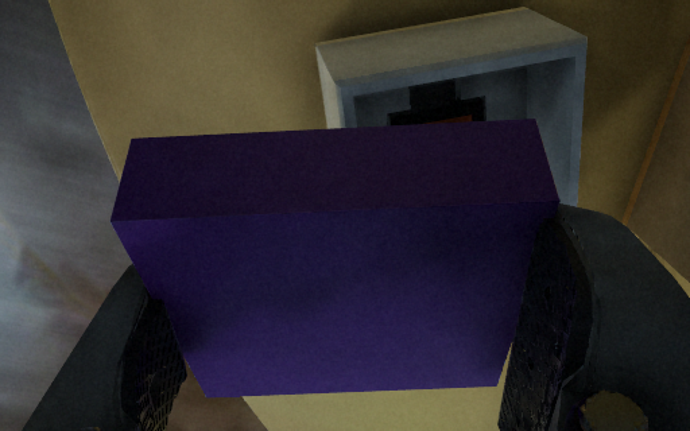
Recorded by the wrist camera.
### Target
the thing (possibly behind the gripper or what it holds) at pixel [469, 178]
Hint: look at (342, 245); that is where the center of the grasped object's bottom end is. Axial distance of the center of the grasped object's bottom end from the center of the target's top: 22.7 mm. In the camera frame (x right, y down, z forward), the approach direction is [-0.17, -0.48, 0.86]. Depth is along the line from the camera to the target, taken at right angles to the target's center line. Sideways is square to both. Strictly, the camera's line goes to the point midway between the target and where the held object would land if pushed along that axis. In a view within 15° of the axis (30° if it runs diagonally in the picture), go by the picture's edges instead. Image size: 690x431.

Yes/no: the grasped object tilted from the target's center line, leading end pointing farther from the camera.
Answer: No

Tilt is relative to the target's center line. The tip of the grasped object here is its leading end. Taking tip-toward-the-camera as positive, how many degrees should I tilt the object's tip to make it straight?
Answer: -17 degrees

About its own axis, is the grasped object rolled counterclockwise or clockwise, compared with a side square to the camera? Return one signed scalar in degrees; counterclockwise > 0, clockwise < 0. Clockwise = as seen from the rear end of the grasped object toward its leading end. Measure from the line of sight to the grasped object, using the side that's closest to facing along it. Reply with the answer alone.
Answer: 2

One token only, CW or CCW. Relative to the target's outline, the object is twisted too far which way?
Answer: CW

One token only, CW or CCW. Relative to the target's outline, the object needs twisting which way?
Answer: CCW

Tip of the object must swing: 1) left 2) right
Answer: 1

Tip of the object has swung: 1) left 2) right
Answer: 2

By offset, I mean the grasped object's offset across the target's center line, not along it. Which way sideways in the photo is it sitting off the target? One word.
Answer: left

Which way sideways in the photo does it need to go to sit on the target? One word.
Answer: right

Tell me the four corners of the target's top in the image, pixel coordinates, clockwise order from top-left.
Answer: (336, 84), (590, 38), (577, 254), (366, 298)

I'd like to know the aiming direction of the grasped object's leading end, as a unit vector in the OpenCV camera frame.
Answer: [-0.02, -0.79, 0.62]

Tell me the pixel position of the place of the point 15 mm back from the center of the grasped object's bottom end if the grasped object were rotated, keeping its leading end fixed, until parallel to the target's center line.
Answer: (355, 287)

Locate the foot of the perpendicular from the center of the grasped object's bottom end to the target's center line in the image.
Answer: (506, 224)

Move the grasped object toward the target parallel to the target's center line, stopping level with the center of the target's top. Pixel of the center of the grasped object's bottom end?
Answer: (326, 194)

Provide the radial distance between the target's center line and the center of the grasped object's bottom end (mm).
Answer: 34.8 mm
